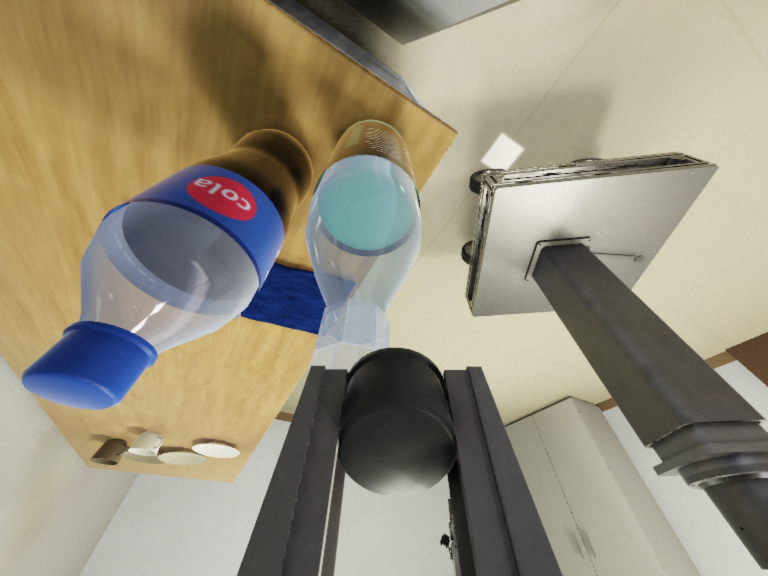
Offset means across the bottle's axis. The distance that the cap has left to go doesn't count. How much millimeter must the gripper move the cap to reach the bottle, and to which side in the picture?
17.6 mm to the left

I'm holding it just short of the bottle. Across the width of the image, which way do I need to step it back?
To the left.

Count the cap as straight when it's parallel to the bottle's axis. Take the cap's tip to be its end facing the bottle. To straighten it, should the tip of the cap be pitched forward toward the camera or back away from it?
The tip should be pitched forward toward the camera.

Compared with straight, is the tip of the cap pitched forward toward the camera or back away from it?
The tip is pitched back away from the camera.

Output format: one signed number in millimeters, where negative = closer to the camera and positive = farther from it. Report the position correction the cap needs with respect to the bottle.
-1.7

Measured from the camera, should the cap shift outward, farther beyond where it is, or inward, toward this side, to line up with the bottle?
Inward

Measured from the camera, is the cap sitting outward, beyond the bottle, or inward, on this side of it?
Outward

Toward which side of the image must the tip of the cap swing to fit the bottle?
Left

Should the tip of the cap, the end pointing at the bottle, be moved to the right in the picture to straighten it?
No

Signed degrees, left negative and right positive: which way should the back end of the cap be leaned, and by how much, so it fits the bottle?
+2°
